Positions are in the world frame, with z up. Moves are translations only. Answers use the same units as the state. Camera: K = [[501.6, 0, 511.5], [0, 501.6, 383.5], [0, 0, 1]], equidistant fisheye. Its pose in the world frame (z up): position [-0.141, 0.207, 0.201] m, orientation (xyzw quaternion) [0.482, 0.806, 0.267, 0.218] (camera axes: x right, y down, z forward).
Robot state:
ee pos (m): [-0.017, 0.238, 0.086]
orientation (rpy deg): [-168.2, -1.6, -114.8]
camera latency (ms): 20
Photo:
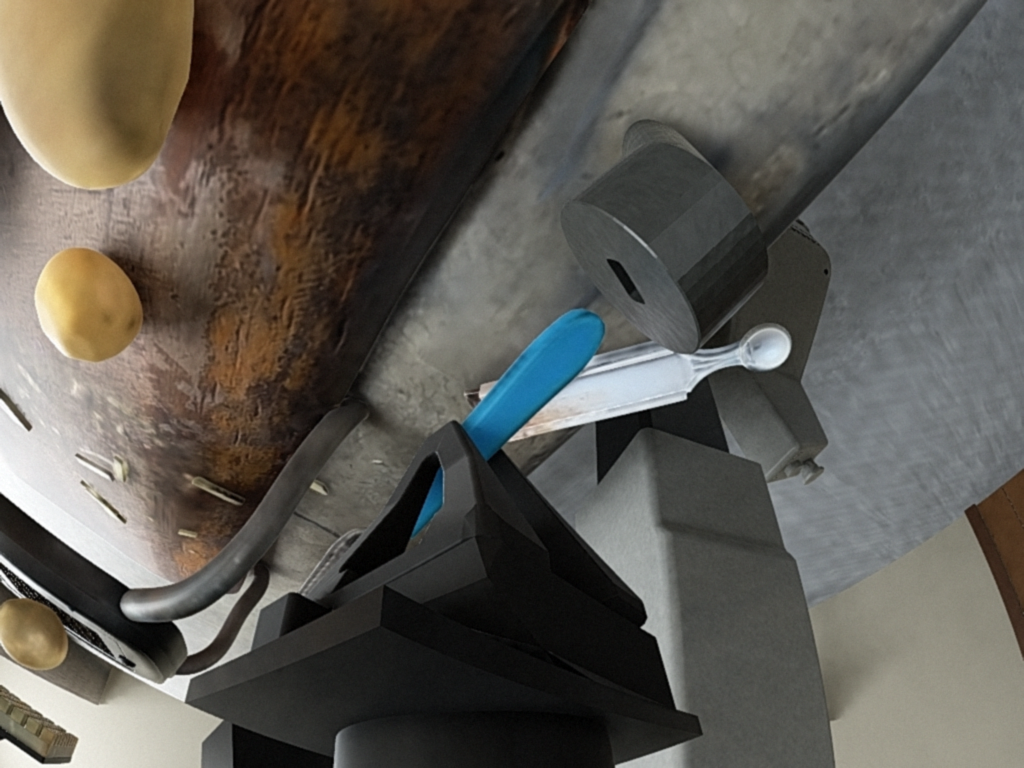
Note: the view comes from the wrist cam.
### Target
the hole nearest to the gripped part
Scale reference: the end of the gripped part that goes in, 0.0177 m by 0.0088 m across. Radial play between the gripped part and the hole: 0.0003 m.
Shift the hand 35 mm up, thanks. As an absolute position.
[-0.017, 0.238, 0.121]
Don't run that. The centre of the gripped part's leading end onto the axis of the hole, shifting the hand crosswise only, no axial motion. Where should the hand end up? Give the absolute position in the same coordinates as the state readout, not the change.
[-0.023, 0.235, 0.092]
